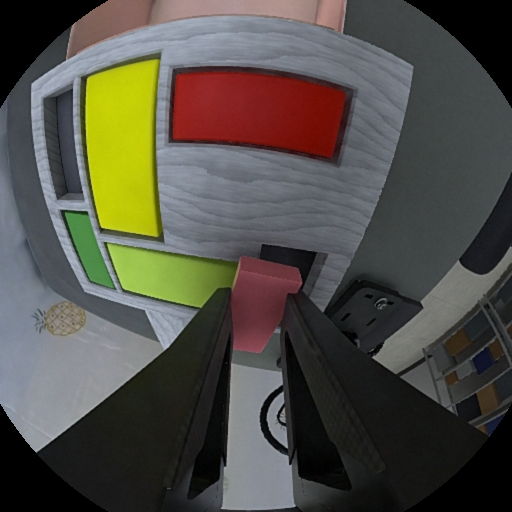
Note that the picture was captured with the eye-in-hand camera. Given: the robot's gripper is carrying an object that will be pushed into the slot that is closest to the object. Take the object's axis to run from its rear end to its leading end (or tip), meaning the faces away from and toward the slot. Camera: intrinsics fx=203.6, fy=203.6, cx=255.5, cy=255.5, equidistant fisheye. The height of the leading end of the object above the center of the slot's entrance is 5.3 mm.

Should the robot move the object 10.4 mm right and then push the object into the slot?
Not yet. Swing the object's rear end 5 deg left and 4 deg to the far side, pivoting on its leading end. Turn it 8 deg counterclockwise, as seen from its rear end. Then make that move, and slide it straight in.
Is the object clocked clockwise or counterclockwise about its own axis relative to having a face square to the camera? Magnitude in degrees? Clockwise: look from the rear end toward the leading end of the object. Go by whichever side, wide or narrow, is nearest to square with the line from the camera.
clockwise, 16 deg
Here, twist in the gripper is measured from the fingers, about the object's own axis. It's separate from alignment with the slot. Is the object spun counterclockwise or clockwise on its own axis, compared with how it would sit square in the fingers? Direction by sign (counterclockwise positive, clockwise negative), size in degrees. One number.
-14
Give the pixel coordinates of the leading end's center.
x=252, y=306
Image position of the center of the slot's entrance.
x=280, y=296
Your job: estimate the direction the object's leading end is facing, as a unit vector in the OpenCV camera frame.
[-0.02, -0.56, 0.83]
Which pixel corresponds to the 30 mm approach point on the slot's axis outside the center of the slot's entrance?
x=281, y=369
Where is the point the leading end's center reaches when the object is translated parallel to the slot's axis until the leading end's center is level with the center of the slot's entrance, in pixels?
x=253, y=295
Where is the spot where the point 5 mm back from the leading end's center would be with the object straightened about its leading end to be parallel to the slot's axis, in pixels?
x=251, y=317
